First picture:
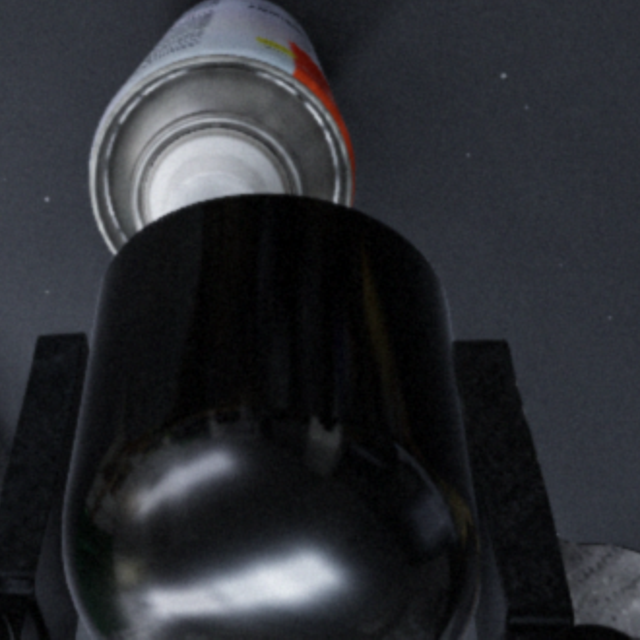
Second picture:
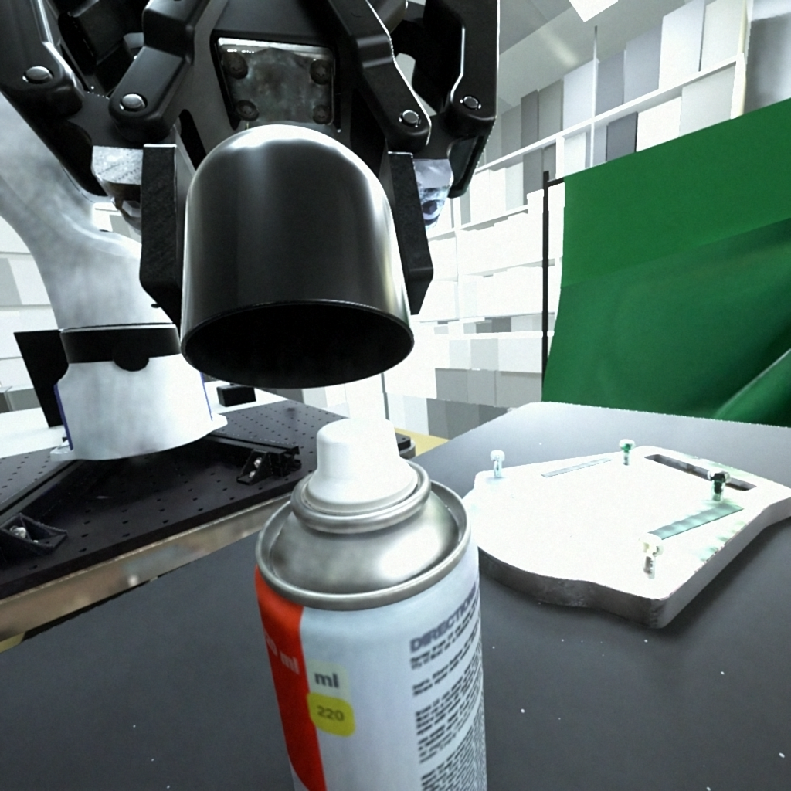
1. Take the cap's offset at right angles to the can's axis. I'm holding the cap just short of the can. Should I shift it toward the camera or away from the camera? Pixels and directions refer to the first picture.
I should shift it toward the camera.

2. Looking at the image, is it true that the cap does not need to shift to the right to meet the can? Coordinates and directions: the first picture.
Yes

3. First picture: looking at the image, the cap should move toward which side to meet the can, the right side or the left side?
the left side

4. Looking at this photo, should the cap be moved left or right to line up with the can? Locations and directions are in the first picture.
It should be moved left.

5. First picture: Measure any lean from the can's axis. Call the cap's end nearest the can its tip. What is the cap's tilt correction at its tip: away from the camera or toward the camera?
The tip needs 26° away from the camera.

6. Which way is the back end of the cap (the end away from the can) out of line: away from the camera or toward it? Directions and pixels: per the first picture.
Away from the camera
